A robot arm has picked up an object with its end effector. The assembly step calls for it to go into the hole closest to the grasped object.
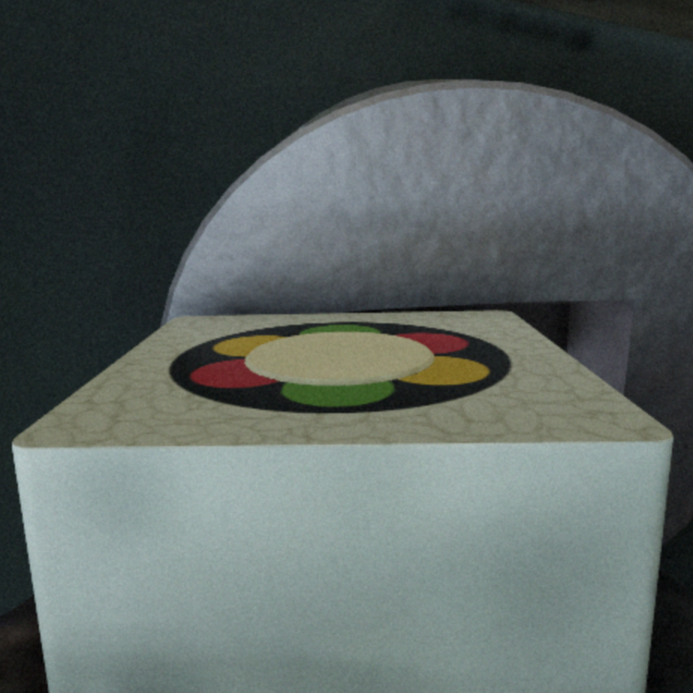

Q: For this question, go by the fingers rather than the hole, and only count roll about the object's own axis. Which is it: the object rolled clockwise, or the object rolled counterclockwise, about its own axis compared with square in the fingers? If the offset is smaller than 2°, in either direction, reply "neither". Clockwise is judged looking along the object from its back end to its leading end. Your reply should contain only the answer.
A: neither
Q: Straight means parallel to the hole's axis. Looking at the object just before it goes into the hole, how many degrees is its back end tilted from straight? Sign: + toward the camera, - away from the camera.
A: +9°
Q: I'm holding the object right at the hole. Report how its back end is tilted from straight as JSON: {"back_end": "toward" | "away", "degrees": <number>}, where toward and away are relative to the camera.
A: {"back_end": "toward", "degrees": 9}
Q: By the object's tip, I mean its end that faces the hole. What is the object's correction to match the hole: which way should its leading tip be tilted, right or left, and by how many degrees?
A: Right, 3 degrees
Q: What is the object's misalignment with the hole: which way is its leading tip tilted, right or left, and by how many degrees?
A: Left, 3 degrees
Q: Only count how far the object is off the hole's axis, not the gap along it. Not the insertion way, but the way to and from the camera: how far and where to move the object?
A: 4 mm farther from the camera
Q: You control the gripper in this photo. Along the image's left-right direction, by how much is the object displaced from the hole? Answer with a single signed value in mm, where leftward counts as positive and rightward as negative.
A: +13 mm
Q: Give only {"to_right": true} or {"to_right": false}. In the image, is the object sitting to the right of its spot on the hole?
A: {"to_right": false}
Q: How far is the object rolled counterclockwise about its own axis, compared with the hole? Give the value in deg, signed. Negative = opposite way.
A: -2
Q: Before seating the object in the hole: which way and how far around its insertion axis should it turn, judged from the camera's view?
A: counterclockwise 2°
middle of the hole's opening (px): (451, 402)
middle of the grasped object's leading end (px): (342, 402)
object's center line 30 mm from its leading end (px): (340, 544)
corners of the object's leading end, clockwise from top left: (175, 316), (510, 310), (502, 484), (189, 486)
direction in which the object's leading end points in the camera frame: [0.03, -0.23, 0.97]
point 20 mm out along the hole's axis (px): (477, 502)
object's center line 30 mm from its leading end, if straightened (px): (329, 598)
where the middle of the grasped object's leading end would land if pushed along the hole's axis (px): (344, 383)
